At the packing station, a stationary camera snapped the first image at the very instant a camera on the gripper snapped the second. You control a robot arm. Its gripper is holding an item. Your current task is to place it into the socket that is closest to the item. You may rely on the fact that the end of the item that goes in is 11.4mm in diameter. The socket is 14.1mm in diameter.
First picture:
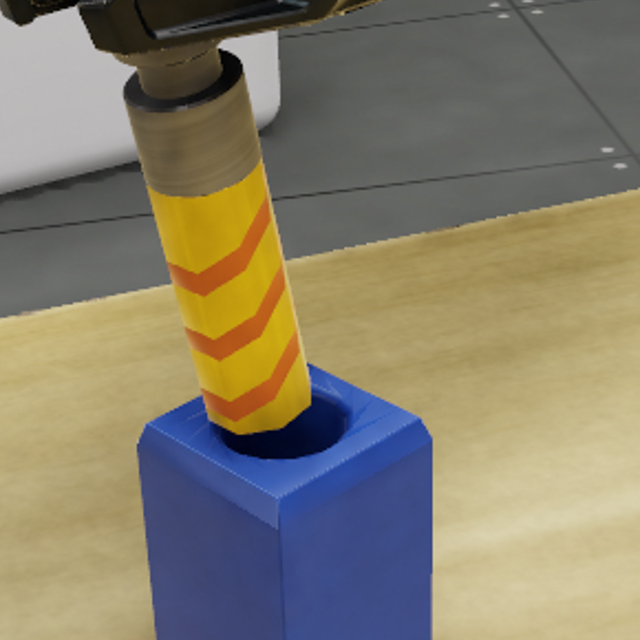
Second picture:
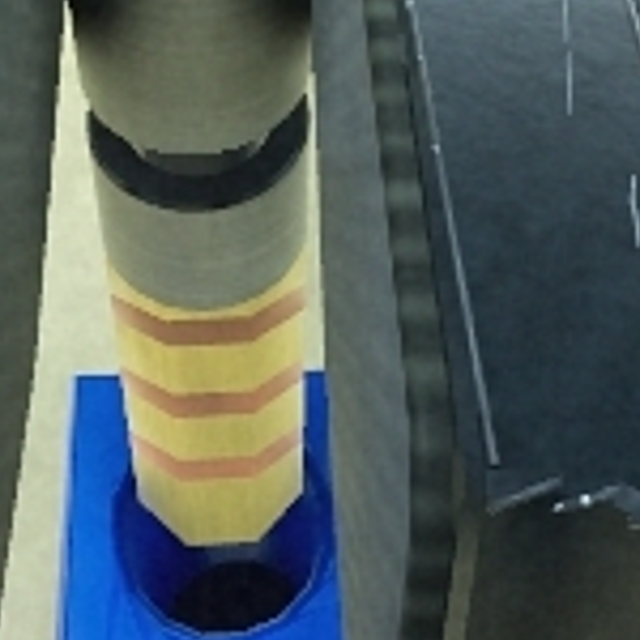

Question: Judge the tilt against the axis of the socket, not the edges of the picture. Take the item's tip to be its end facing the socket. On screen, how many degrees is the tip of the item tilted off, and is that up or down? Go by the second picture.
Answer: 10.4°, down

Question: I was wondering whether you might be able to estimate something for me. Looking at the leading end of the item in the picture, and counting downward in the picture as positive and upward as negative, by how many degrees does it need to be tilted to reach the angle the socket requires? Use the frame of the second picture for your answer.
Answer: -10.4°

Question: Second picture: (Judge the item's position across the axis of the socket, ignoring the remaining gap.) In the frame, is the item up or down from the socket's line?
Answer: It's up from the line in the frame.

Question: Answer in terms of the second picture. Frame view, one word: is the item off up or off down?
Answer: up
